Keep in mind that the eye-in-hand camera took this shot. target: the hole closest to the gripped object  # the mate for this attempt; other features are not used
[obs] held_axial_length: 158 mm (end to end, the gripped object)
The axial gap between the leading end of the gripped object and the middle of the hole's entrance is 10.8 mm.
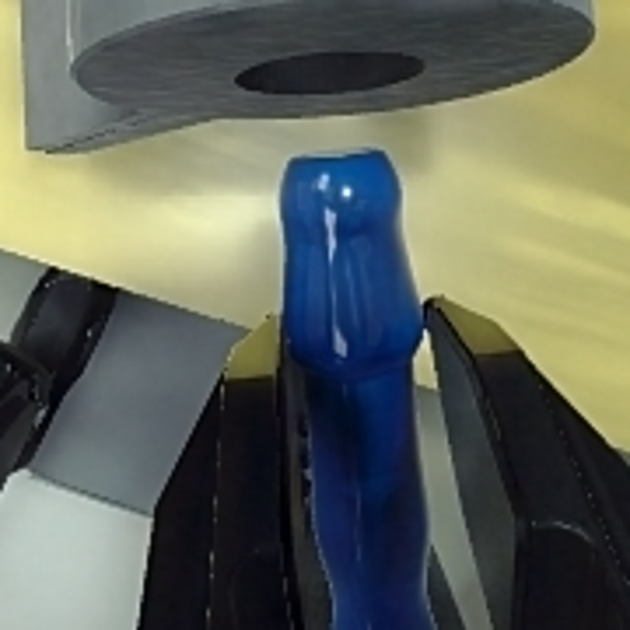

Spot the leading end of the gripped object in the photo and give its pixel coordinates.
(335,152)
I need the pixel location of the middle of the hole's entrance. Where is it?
(330,75)
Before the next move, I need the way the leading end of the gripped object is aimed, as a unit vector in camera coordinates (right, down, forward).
[-0.10, -0.99, -0.14]
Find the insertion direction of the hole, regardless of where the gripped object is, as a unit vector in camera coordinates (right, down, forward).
[-0.07, -0.99, 0.08]
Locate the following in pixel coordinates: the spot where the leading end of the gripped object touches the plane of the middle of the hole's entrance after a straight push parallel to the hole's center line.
(330,81)
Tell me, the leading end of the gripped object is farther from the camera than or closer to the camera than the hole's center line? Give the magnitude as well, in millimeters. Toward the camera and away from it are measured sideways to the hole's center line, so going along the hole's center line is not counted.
Unclear from this view: somewhere between 1.0 mm closer and 9.0 mm farther. I'd look again from closer, or from another side.
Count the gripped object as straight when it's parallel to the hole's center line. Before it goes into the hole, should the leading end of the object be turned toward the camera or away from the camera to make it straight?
away
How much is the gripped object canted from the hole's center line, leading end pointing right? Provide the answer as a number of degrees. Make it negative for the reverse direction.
-1
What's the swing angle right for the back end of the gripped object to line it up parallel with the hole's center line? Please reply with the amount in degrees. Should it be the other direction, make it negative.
-1
